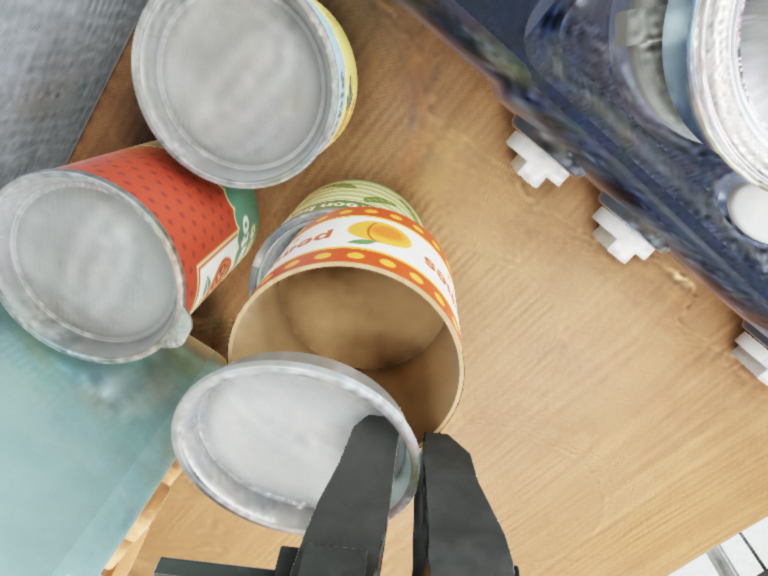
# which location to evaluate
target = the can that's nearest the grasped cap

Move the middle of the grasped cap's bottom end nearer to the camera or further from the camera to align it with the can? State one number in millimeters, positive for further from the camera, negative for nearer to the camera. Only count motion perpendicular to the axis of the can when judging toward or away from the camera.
-19.4
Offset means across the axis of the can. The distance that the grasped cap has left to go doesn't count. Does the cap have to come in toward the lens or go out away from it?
in
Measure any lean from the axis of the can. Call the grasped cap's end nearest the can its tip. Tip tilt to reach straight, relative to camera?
9° away from the camera.
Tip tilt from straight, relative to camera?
9° toward the camera.
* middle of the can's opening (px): (344, 372)
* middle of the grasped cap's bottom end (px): (303, 435)
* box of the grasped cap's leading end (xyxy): [196, 350, 411, 502]
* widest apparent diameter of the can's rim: 229 px
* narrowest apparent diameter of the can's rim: 192 px
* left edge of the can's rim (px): (232, 340)
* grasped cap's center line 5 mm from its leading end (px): (298, 449)
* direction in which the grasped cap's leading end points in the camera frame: [0.10, -0.53, 0.84]
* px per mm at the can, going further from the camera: 3.1
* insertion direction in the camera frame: [0.07, -0.40, 0.91]
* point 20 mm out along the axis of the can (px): (333, 418)
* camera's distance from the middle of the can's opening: 14.2 cm
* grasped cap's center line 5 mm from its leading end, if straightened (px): (299, 447)
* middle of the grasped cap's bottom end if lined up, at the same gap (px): (341, 385)
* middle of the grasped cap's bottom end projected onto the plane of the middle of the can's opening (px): (307, 420)
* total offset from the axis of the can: 20.4 mm
